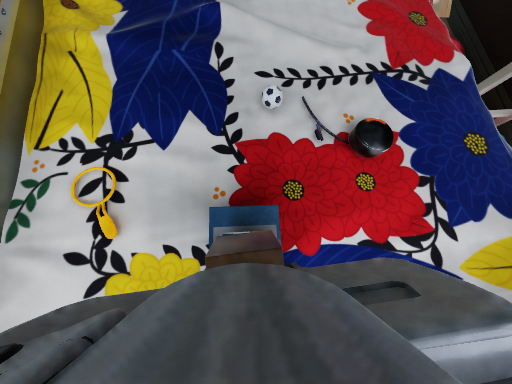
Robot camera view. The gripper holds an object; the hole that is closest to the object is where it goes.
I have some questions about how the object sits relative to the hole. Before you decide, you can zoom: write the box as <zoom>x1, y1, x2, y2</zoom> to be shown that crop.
<zoom>200, 210, 320, 330</zoom>
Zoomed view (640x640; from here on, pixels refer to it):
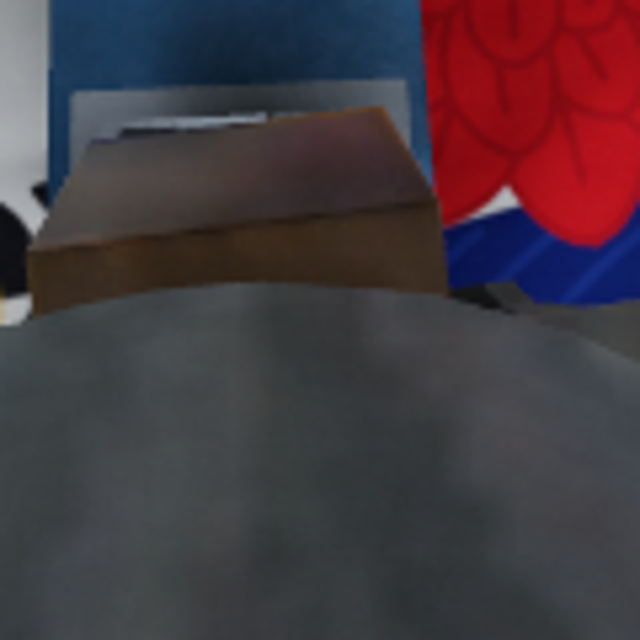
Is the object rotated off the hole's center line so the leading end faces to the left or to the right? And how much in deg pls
Hard to tell from this view: probably between 18 degrees left and 30 degrees right. A closer look or another angle would help.
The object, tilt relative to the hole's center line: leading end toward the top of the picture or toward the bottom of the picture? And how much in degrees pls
Unclear from this view: somewhere between 38 degrees up and 10 degrees down. A closer look or another angle would help.
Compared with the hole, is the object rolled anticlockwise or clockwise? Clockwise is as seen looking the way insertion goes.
Anticlockwise
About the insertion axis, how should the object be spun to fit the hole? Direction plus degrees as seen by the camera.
CW 4°
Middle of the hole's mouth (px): (246,262)
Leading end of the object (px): (253,268)
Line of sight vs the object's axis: 22 degrees
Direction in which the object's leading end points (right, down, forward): [-0.05, -0.03, 1.00]
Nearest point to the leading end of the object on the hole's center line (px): (247,266)
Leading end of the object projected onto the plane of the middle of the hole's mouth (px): (251,263)
